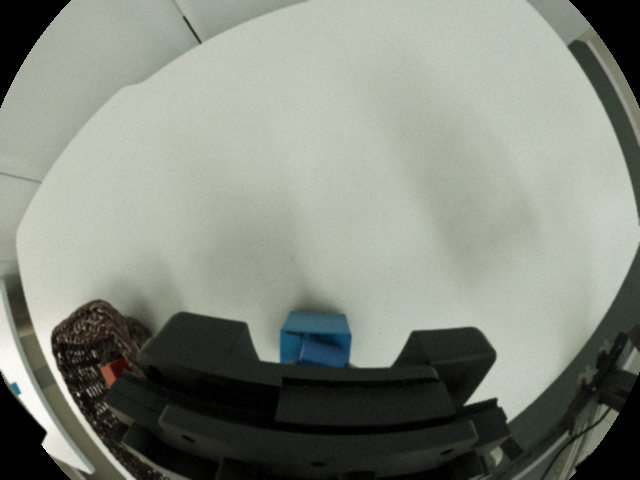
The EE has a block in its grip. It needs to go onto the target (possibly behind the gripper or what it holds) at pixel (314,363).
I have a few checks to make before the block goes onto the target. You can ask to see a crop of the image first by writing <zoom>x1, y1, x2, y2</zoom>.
<zoom>240, 270, 420, 450</zoom>
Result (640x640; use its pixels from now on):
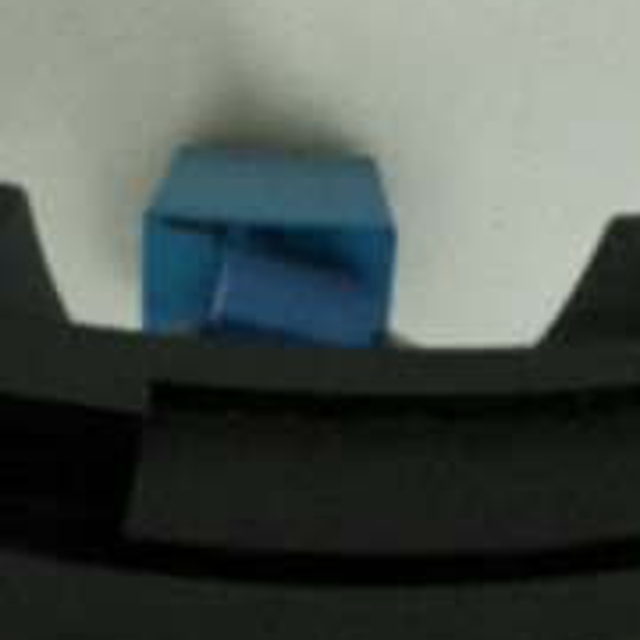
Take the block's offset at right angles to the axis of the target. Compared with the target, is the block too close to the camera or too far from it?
Too close
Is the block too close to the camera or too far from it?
Too close
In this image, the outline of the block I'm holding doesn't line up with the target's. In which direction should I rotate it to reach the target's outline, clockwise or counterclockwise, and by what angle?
Counterclockwise, 12°.
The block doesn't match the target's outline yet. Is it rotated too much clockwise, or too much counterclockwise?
It's rotated too much clockwise.
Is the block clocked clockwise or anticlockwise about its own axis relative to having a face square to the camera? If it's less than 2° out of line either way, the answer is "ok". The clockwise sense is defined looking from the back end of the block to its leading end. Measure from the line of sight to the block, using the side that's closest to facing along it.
clockwise
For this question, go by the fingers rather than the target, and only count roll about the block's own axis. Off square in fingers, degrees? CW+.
+12°
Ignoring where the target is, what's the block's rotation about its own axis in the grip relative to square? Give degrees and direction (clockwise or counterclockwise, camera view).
12° clockwise
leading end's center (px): (284, 325)
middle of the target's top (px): (263, 333)
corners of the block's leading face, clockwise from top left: (231, 245), (376, 280), (335, 397), (197, 365)
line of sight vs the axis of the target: 29°
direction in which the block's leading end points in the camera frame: [0.02, 0.00, 1.00]
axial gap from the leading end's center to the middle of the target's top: 0.4 mm
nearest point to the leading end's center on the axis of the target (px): (263, 334)
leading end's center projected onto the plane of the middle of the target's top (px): (285, 324)
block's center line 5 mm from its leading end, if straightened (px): (284, 337)
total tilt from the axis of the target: 1°
